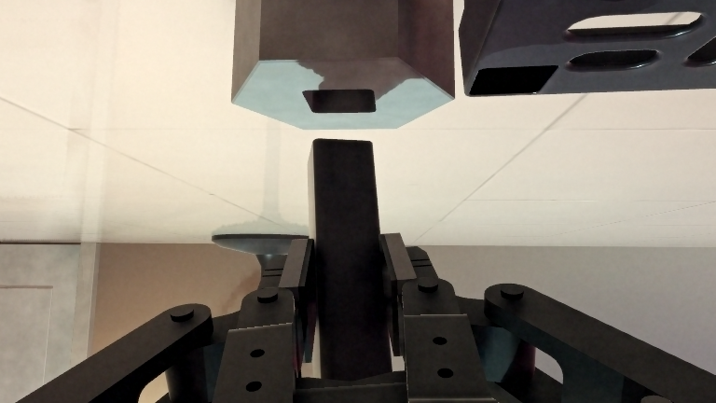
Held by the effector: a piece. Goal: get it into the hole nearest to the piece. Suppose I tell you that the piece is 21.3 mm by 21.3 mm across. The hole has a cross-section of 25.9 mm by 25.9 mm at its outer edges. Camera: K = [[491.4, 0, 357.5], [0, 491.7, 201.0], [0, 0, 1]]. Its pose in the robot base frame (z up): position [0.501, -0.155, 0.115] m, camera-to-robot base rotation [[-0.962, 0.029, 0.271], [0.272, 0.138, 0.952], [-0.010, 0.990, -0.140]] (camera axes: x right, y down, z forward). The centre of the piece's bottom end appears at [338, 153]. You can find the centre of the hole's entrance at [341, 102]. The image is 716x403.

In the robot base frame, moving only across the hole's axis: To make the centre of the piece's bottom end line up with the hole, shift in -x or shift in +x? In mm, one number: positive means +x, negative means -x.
1.0
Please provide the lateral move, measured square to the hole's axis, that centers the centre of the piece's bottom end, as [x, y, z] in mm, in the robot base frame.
[1.0, 4.5, 0.0]
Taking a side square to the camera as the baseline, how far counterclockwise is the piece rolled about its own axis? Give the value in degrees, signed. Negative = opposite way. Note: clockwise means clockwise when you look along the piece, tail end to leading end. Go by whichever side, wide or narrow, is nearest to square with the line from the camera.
-11
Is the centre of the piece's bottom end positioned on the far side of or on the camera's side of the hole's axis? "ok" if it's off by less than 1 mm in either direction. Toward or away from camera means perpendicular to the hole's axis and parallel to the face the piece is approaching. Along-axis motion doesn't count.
camera's side
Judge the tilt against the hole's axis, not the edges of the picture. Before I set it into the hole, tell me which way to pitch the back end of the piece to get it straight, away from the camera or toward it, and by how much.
Away from the camera by 15°
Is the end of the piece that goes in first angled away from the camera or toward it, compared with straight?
away
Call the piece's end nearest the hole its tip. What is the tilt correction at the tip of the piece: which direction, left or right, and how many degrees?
Right, 4°
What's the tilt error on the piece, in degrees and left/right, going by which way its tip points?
4° left
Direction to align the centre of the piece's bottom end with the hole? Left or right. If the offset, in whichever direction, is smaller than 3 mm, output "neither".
neither
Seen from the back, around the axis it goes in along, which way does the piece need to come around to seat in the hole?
Counterclockwise
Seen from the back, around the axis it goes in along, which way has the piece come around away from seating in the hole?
Clockwise
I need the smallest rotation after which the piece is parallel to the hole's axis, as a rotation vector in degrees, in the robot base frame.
[-13, 8, 0]
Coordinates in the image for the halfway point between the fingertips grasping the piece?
[348, 272]
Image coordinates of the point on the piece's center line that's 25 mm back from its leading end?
[342, 218]
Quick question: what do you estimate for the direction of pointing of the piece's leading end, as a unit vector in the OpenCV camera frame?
[-0.06, -0.92, 0.39]
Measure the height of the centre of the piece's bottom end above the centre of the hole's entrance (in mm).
21.2
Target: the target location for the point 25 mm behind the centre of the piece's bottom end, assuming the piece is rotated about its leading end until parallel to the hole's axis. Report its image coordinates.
[337, 222]
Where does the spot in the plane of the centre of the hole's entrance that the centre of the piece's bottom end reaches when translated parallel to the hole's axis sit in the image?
[339, 97]
